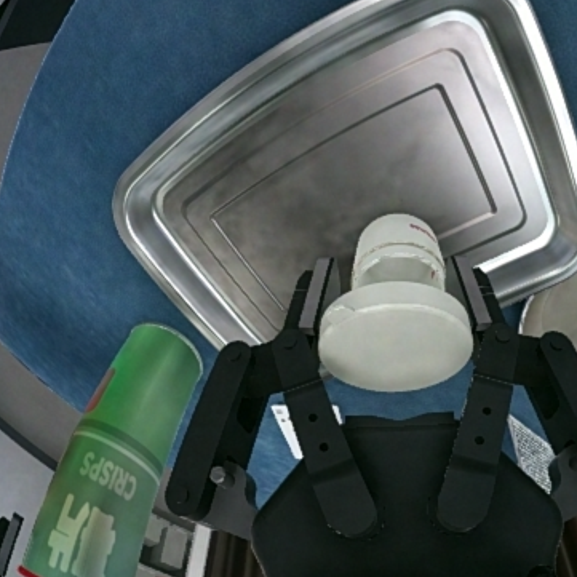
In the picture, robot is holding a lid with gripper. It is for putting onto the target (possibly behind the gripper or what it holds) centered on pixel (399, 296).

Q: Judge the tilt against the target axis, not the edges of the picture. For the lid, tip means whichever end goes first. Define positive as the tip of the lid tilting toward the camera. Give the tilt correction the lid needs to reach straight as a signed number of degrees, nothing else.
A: -13.2
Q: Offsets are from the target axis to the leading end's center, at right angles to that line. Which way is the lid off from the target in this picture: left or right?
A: left
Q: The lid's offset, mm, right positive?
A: -2.7 mm
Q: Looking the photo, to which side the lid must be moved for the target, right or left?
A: Right
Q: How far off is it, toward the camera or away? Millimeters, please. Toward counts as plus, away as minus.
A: +14.2 mm
